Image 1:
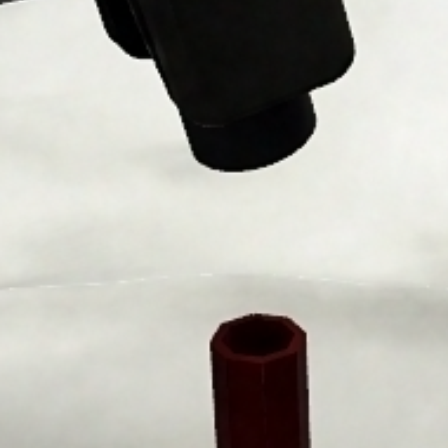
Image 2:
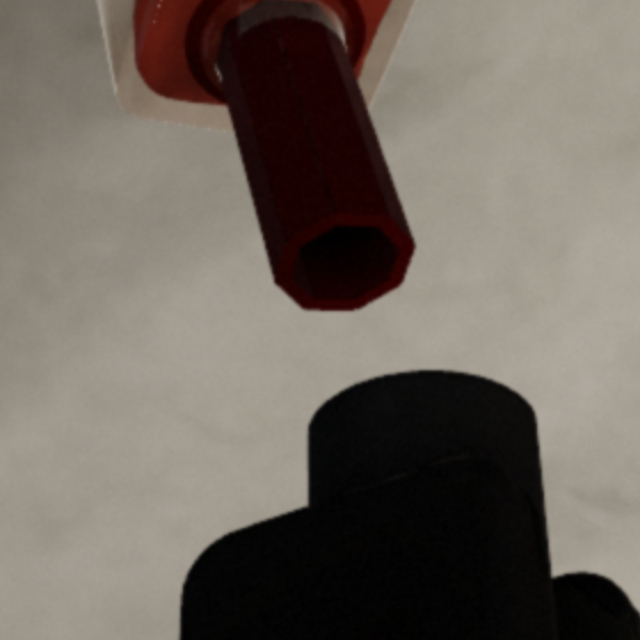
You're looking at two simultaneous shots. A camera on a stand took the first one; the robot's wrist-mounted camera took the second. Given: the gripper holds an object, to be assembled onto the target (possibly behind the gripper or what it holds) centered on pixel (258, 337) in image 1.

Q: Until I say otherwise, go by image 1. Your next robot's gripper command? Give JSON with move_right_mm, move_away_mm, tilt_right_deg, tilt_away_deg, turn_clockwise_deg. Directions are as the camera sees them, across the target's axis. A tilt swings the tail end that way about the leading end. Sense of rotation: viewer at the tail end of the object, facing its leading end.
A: {"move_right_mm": -0.8, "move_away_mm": -8.2, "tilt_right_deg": 12, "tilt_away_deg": 7, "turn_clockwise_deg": 0}
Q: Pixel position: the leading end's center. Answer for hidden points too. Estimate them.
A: [254, 135]
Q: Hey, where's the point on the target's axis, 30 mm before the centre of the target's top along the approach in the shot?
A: [248, 131]
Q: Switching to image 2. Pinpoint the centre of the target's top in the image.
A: [345, 263]
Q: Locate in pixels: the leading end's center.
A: [423, 428]
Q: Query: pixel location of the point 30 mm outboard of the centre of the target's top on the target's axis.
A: [431, 540]
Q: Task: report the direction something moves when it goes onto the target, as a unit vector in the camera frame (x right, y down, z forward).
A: [-0.30, -0.74, 0.60]
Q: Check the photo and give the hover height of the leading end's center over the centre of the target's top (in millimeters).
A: 25.6 mm
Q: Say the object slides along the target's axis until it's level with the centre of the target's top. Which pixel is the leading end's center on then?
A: [347, 194]
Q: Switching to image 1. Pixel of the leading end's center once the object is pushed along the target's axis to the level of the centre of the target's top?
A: [262, 305]
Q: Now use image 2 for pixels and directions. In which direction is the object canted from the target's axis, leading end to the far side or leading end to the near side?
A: near side
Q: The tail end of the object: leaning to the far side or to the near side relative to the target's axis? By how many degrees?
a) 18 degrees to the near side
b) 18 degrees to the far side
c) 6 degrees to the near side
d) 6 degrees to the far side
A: d
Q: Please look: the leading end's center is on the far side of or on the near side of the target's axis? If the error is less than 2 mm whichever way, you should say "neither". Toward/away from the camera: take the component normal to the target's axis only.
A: near side
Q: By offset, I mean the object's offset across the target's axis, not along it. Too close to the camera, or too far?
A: Too close.
